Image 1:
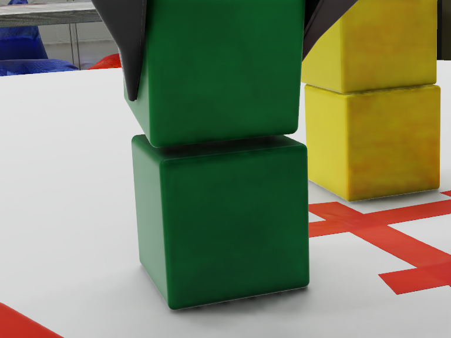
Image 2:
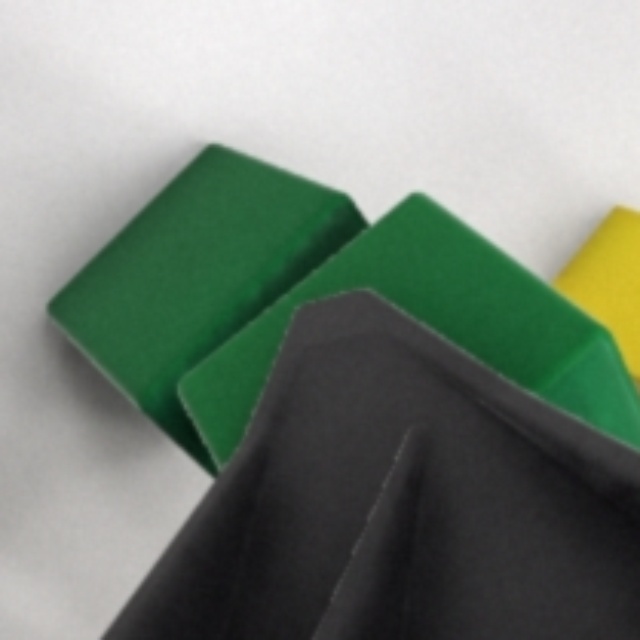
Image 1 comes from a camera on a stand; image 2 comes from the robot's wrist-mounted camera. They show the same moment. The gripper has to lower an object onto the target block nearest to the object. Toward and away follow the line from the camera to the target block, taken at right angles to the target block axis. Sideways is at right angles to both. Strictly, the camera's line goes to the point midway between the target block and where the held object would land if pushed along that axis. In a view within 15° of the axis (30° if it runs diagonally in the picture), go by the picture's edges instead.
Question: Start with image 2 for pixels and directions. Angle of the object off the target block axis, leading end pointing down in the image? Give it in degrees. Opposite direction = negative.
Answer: -11

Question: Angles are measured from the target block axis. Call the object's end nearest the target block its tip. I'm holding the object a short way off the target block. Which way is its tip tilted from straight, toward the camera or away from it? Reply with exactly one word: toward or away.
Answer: away

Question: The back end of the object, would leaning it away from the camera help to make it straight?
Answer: Yes

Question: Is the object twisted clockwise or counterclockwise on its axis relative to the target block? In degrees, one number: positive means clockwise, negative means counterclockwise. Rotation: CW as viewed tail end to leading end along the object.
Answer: 1
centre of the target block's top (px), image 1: (214, 138)
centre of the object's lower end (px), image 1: (206, 117)
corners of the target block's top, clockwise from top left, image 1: (130, 134), (256, 120), (308, 143), (160, 160)
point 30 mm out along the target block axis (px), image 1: (209, 50)
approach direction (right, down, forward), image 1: [0.05, 0.97, 0.23]
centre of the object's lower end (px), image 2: (365, 376)
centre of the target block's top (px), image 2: (323, 387)
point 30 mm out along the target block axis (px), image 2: (432, 460)
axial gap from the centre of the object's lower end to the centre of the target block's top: 7 mm
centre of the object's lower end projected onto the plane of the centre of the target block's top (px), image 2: (343, 362)
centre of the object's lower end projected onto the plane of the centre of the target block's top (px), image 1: (208, 135)

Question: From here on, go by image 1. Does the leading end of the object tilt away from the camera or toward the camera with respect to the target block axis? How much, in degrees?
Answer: away, 10°

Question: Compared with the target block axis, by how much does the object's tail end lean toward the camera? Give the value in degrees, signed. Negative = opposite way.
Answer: 10
